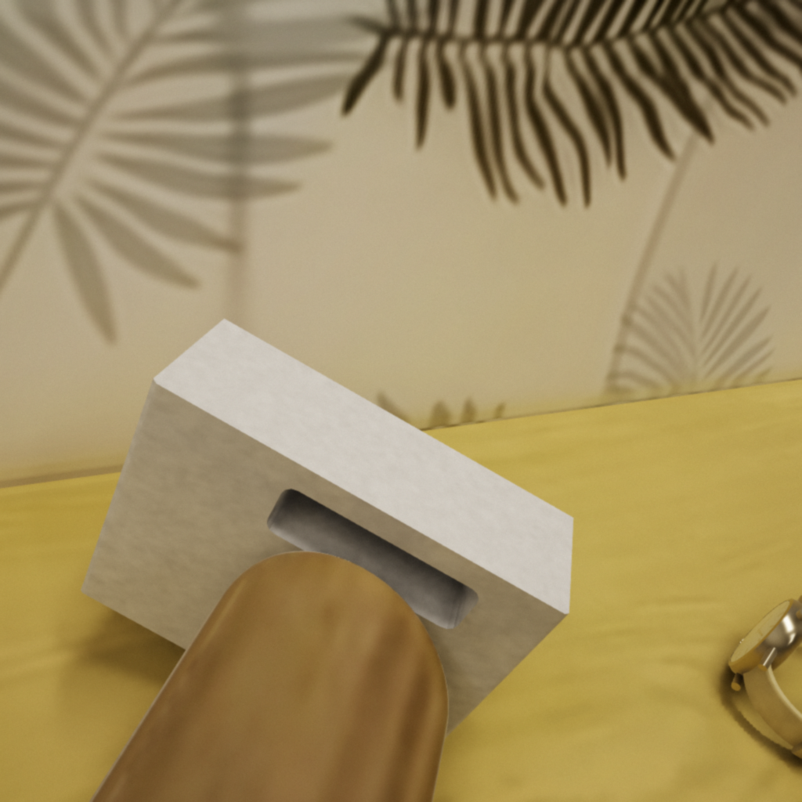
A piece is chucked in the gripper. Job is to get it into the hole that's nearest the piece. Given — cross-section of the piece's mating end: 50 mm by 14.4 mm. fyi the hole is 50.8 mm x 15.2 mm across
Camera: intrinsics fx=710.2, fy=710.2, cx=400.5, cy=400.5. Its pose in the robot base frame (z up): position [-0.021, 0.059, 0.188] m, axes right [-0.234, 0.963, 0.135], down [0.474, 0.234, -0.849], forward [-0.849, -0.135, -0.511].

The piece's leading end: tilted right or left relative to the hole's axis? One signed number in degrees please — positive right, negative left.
-0.3
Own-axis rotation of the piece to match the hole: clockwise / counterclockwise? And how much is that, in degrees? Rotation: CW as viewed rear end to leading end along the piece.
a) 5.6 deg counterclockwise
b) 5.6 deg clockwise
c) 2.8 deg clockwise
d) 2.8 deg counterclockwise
a
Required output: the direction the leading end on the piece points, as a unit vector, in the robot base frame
[-1.00, -0.01, -0.03]
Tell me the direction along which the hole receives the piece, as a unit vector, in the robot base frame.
[-1.00, 0.00, 0.00]
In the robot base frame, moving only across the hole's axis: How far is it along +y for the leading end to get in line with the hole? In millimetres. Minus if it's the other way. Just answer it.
0.3
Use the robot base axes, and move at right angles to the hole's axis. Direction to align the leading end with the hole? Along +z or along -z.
+z
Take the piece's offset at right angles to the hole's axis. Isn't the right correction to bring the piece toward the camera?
Yes
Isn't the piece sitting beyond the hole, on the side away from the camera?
Yes
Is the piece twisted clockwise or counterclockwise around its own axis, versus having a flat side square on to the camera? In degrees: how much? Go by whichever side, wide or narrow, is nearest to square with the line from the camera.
14.9 deg clockwise
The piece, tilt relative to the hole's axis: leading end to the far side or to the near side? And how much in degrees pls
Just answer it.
1.6 deg to the far side
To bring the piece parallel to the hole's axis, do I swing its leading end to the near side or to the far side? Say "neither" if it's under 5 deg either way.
neither
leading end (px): [360, 587]
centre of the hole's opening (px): [371, 560]
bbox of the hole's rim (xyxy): [262, 484, 483, 633]
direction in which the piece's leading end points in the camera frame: [0.22, -0.45, 0.86]
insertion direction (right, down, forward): [0.23, -0.47, 0.85]
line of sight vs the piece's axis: 45.0 deg
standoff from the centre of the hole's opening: 6.9 mm
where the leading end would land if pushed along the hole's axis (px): [369, 566]
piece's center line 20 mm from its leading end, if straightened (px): [332, 658]
